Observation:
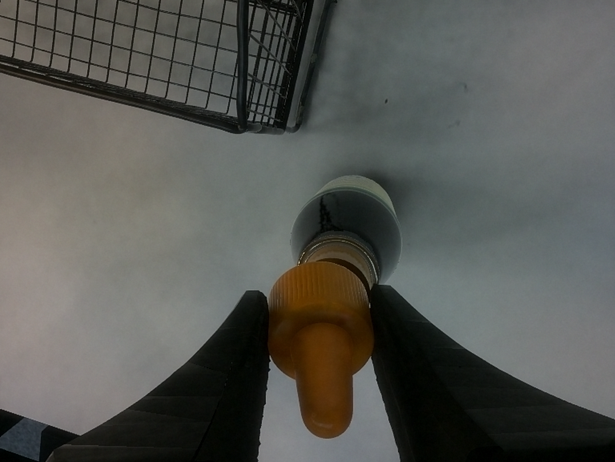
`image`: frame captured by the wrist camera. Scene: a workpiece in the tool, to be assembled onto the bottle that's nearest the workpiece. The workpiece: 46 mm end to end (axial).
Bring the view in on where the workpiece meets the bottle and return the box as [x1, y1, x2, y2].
[170, 160, 460, 450]
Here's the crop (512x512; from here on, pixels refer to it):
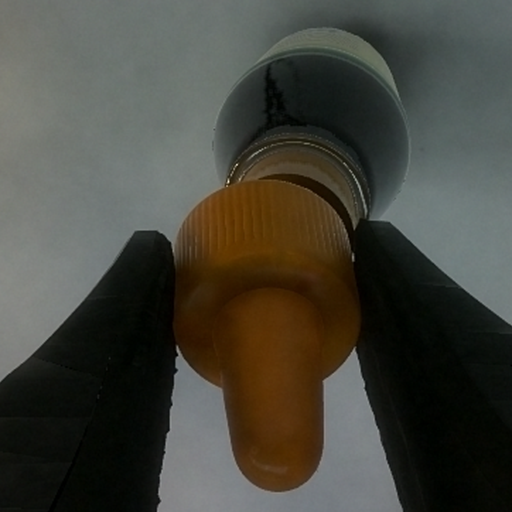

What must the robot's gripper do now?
Tilt the workpiece's tail end 13° left and 10° toward the camera, pivoting on its leading end. Shift the workpiece 3.7 mm right. Then push it straight on.

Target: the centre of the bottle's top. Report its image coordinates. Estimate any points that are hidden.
[287, 237]

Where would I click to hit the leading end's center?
[261, 253]

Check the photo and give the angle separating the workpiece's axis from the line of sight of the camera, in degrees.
36°

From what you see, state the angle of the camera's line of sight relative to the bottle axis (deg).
22°

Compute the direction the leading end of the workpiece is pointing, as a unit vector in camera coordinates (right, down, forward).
[-0.03, -0.43, 0.90]

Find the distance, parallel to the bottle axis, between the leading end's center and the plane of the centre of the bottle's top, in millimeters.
7.7 mm

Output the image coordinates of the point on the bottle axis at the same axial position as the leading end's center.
[283, 253]

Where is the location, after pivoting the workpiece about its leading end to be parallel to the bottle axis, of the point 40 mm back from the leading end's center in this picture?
[220, 377]

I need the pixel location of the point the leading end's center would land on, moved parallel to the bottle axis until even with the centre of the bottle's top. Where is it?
[266, 237]
